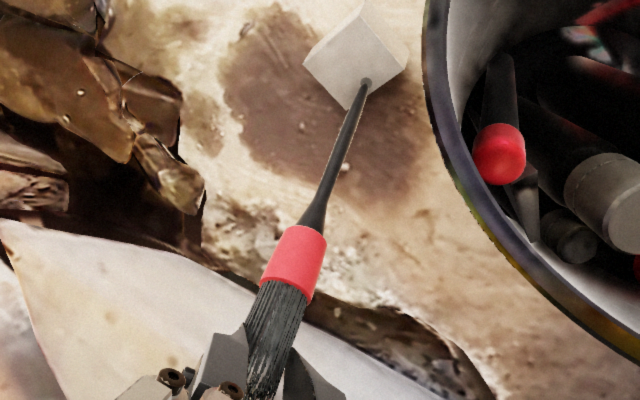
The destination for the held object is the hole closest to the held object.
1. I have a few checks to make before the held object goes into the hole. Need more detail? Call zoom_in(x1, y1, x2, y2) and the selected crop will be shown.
zoom_in(310, 40, 410, 140)
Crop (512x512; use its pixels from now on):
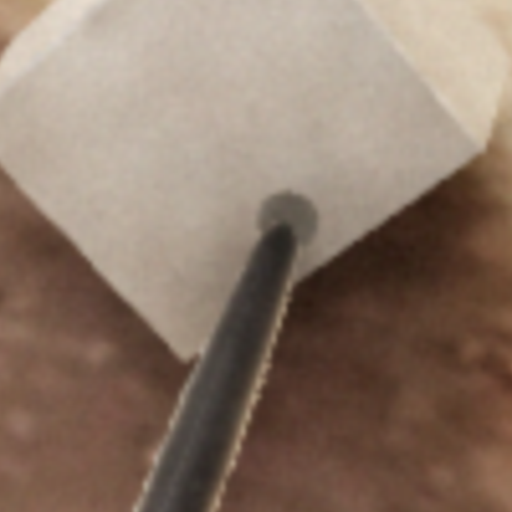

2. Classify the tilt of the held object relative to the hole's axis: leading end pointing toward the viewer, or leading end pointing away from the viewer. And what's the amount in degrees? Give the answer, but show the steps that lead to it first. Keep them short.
If it were straight, the held object would be seen about 30° from end-on
It's seen about 35° from end-on
Its rear end leans 35 - 30 = 5° away from the viewer, so its leading end points toward the viewer
Answer: Toward, 5°

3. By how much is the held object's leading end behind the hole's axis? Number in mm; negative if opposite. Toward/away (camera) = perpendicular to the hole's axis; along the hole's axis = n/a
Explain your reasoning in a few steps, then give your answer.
Leading end at (283, 233), hole at (288, 220)
Gap along the axis ≈ 0.2 mm
Pushed straight in, it lands at (283, 233)
Its miss has a component of 13.0 px away from the viewer
Scale that way ≈ 7.45 px/mm
Offset = 13.0 / 7.45 = 1.7 mm
Answer: 1.7
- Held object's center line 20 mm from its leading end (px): (245, 329)
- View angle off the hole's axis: 30°
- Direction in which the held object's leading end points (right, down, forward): [0.28, -0.72, 0.63]
